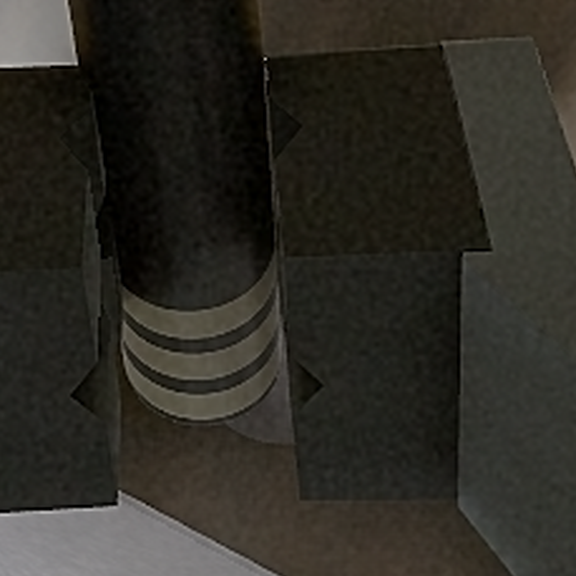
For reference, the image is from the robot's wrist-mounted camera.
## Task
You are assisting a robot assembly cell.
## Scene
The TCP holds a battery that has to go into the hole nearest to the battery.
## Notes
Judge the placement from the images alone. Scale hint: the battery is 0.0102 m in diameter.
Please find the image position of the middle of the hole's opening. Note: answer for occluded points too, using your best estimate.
[280, 369]

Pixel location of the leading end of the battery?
[204, 367]

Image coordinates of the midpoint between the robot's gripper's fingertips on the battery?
[189, 128]

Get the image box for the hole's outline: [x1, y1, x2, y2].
[198, 300, 363, 443]

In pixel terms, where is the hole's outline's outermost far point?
[274, 300]

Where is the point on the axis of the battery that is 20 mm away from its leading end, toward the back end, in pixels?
[181, 160]

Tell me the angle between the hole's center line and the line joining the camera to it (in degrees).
34.5

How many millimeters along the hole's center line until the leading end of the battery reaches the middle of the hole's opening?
3.5 mm

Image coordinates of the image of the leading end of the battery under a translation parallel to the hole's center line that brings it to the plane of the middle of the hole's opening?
[206, 398]

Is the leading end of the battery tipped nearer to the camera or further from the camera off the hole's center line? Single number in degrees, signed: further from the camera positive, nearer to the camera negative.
0.2

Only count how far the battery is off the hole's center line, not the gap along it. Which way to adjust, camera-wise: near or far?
Far.

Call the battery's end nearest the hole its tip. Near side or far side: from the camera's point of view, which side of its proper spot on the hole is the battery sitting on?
Near side
